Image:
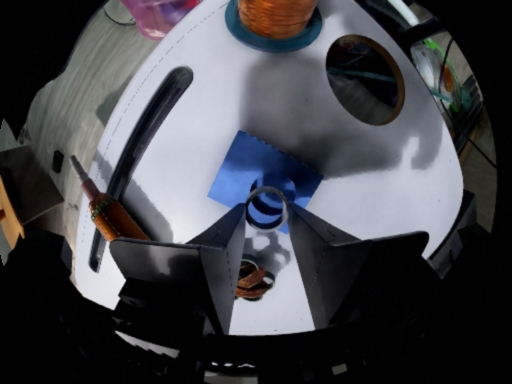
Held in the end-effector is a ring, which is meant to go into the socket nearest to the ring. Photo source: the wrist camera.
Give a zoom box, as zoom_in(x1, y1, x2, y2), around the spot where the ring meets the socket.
zoom_in(200, 110, 320, 230)
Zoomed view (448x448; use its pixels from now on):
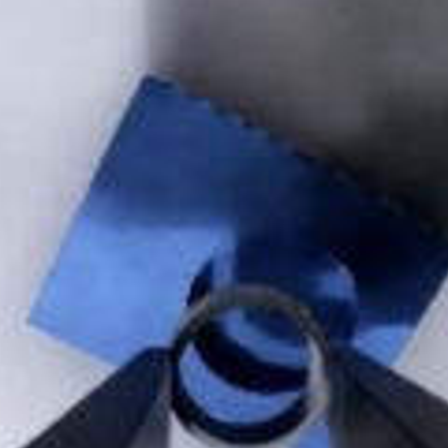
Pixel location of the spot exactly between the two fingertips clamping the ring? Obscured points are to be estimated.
(236, 377)
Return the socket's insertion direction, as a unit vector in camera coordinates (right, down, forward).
[0.01, -0.30, 0.95]
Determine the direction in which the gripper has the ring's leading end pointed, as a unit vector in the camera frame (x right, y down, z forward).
[-0.02, -0.20, 0.98]
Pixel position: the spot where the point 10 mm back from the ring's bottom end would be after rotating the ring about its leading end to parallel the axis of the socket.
(248, 384)
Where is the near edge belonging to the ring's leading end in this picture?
(230, 284)
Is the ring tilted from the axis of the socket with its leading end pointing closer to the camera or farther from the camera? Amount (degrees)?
6° farther
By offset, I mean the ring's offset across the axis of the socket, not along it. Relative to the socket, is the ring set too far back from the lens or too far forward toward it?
Too far back from the lens, 4.5 mm.
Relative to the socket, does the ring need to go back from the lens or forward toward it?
Forward toward the lens, 4.5 mm.
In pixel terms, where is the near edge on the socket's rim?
(257, 232)
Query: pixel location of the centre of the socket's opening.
(272, 316)
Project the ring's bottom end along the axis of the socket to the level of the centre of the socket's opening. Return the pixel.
(243, 344)
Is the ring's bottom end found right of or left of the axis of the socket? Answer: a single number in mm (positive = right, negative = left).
-6.1
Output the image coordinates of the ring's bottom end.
(245, 361)
